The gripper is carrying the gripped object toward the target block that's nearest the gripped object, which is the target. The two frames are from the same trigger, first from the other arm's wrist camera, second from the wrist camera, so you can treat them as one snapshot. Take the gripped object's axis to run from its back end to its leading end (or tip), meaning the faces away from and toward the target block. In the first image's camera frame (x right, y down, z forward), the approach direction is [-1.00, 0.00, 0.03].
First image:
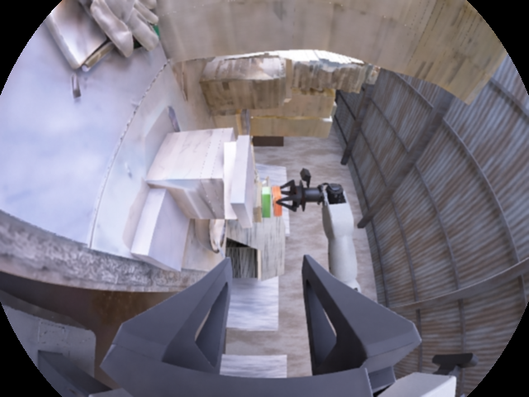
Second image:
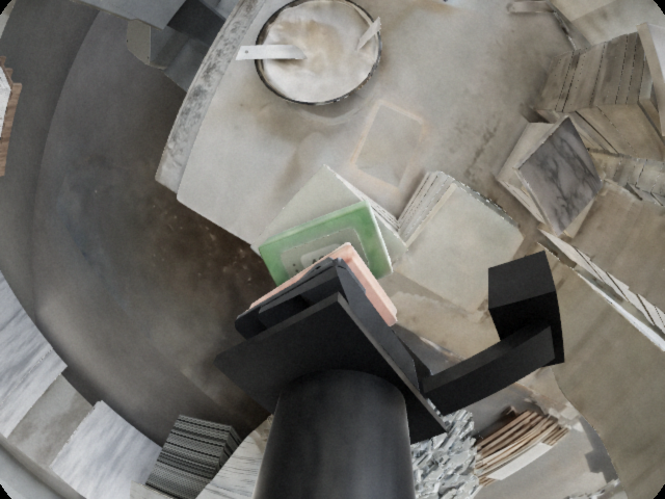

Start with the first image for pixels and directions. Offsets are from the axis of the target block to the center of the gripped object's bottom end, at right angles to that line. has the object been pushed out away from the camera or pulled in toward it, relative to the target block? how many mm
pushed out away from the camera, 32.6 mm
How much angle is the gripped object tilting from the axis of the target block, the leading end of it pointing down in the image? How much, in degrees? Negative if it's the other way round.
6
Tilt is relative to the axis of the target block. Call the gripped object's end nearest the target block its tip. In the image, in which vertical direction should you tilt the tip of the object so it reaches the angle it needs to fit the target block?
Up
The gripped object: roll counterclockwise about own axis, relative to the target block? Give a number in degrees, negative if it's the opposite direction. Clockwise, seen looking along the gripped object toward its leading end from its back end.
13
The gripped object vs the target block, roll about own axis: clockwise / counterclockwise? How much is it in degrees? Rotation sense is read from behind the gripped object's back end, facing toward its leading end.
Counterclockwise, 13°
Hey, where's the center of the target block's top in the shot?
(270, 202)
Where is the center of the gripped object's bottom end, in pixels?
(272, 201)
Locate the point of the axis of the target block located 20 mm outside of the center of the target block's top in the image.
(276, 202)
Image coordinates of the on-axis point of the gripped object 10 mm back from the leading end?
(275, 201)
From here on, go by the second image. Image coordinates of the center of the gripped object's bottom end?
(319, 303)
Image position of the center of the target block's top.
(324, 261)
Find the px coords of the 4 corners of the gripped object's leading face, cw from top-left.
(251, 303), (348, 240), (390, 300), (297, 352)
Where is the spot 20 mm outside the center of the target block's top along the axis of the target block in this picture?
(320, 272)
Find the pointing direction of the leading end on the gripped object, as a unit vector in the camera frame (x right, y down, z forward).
[0.00, -0.35, 0.94]
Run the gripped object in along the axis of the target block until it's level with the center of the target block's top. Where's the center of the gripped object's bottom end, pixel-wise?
(321, 298)
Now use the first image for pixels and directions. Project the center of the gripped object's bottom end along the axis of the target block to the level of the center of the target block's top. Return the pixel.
(270, 201)
